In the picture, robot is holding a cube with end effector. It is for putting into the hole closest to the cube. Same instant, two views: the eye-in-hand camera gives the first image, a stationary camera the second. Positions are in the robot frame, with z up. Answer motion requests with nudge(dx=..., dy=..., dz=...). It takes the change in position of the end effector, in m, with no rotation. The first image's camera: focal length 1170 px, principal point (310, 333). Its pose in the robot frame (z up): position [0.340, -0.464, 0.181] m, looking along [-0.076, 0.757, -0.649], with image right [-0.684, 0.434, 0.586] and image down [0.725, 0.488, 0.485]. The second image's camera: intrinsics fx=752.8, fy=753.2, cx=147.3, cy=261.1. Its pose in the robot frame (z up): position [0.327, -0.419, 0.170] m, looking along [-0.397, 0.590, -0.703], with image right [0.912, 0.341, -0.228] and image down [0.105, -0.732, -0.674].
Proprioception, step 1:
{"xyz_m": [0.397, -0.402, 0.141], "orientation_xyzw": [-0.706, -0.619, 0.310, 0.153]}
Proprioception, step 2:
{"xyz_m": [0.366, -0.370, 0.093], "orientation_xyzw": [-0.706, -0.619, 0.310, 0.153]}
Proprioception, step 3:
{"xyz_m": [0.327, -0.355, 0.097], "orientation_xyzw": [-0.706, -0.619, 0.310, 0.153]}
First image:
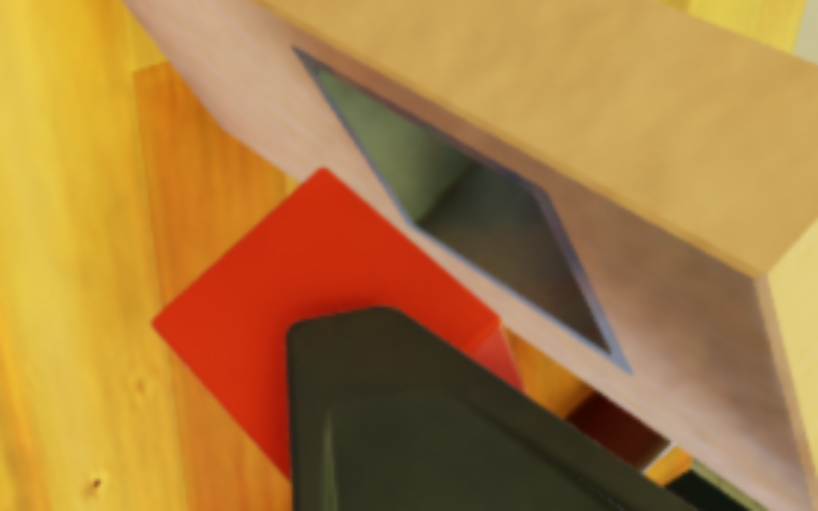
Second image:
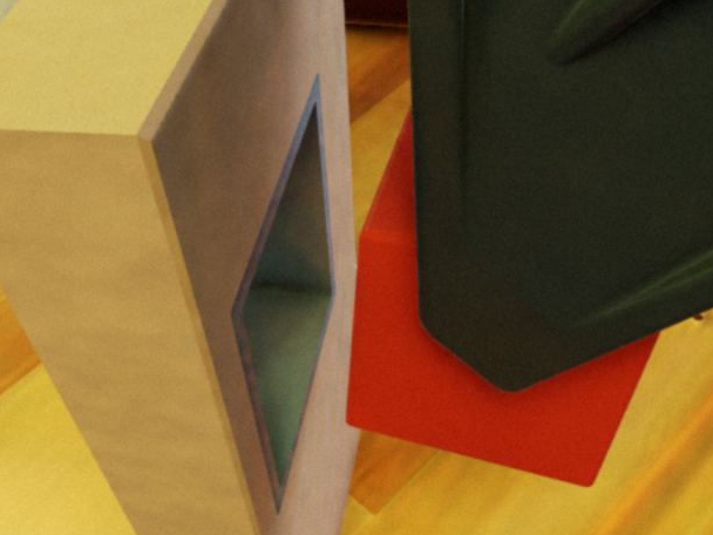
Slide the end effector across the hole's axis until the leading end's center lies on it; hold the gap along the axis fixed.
nudge(dx=0.000, dy=-0.009, dz=0.001)
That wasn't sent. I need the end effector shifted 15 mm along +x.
nudge(dx=0.015, dy=0.000, dz=0.000)
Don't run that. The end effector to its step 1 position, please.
nudge(dx=0.070, dy=-0.047, dz=0.044)
